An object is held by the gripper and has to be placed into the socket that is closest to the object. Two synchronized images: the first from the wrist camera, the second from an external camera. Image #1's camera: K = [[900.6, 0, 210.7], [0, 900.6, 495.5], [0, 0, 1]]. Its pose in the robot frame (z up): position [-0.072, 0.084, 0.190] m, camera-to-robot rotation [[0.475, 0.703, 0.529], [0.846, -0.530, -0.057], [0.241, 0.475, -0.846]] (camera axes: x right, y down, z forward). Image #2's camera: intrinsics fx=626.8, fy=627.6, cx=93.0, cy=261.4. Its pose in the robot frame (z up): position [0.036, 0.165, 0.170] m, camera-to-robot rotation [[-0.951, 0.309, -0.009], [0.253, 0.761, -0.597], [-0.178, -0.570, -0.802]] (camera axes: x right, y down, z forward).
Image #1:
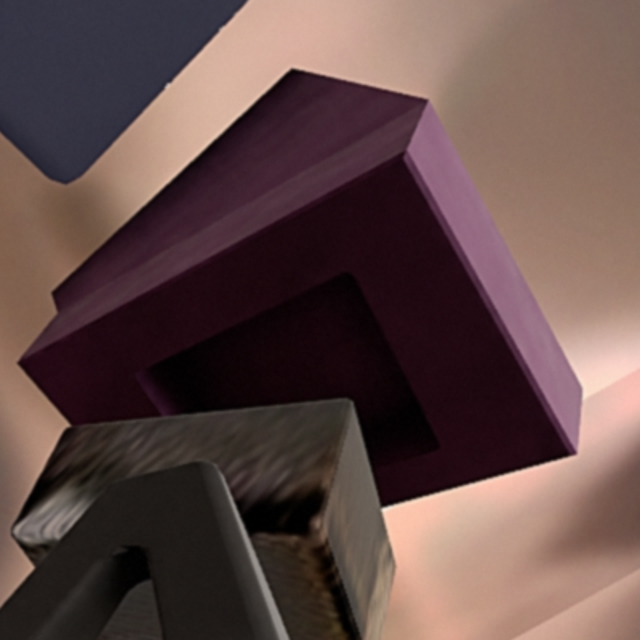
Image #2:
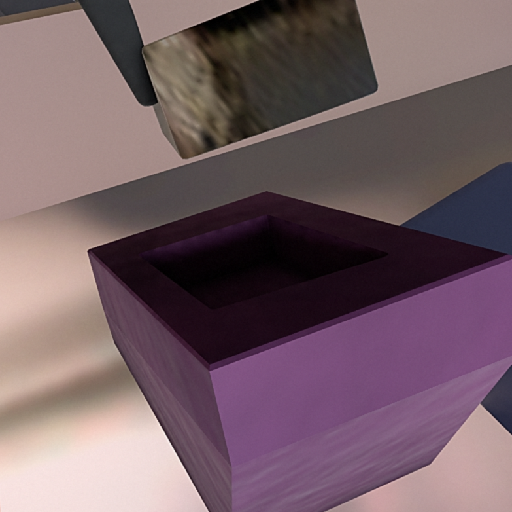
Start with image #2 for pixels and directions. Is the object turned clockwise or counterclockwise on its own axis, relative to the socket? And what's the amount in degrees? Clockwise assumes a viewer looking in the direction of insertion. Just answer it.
16 degrees clockwise
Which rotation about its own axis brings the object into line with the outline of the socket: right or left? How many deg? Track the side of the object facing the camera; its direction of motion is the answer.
16 degrees right
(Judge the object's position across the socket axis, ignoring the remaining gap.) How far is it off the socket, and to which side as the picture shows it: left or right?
6.1 mm to the right
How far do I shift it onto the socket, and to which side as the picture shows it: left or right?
6.1 mm to the left
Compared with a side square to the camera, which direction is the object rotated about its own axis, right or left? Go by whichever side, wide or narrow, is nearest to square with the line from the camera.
Right
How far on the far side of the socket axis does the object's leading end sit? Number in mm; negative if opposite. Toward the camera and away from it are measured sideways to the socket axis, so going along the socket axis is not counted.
-1.6
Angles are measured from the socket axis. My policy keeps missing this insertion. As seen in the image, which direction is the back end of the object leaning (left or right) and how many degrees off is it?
Left, 6 degrees
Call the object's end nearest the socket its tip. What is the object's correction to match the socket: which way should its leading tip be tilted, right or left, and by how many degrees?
Left, 6 degrees
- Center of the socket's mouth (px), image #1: [282, 408]
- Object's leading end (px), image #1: [233, 492]
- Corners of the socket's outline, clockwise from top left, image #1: [122, 377], [348, 270], [457, 443], [233, 513]
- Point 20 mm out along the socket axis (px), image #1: [246, 488]
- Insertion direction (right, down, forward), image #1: [0.32, -0.67, 0.67]
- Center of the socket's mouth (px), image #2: [245, 254]
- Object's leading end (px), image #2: [251, 119]
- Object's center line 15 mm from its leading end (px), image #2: [228, 42]
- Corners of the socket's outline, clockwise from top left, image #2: [137, 254], [264, 212], [390, 254], [218, 315]
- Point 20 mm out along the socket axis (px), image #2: [227, 162]
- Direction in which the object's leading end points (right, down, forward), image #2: [0.35, 0.90, 0.27]
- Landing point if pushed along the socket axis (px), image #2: [275, 251]
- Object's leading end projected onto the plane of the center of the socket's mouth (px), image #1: [286, 379]
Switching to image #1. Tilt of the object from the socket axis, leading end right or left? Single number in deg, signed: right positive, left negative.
-3
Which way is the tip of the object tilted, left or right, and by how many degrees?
Left, 3 degrees
